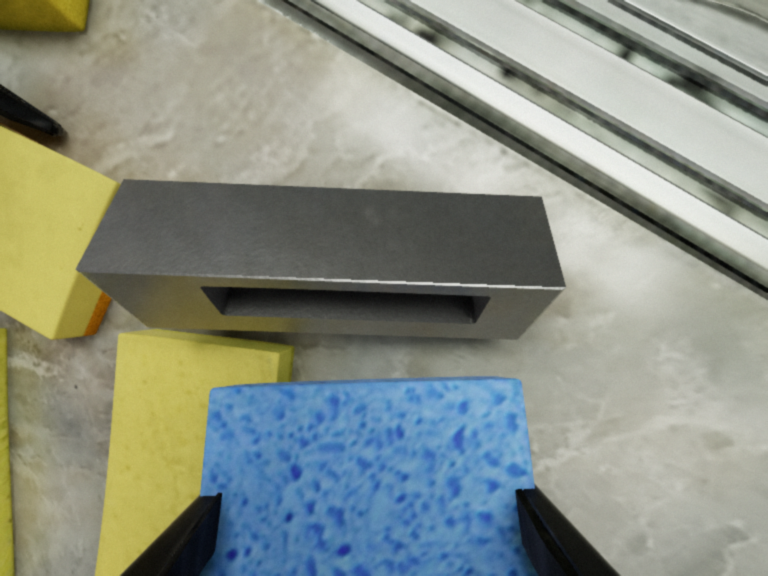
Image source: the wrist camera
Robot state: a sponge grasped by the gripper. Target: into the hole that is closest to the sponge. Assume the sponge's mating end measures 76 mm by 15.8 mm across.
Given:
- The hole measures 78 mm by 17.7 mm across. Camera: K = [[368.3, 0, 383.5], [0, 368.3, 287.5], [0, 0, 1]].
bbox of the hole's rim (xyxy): [198, 285, 491, 324]
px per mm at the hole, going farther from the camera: 1.6
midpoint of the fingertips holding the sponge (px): (371, 490)
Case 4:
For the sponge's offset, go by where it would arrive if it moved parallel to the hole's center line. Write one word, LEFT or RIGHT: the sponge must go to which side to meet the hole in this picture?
LEFT
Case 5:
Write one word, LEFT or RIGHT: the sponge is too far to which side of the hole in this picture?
RIGHT
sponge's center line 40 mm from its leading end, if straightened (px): (359, 569)
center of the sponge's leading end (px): (368, 378)
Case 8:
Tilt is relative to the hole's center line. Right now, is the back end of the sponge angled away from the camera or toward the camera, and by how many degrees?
Away from the camera, 16 degrees
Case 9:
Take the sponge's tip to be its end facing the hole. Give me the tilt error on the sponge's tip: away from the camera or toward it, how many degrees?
Toward the camera, 16°
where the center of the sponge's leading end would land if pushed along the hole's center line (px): (371, 309)
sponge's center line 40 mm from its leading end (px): (371, 553)
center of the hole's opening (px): (347, 306)
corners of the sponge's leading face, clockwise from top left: (209, 383), (521, 373), (499, 375), (232, 383)
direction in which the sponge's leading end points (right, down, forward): [-0.03, -0.97, 0.25]
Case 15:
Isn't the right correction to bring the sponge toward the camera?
Yes
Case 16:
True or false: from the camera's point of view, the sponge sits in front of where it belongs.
False
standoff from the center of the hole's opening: 2.03 cm
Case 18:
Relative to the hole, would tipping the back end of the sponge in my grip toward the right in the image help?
No
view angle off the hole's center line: 63°
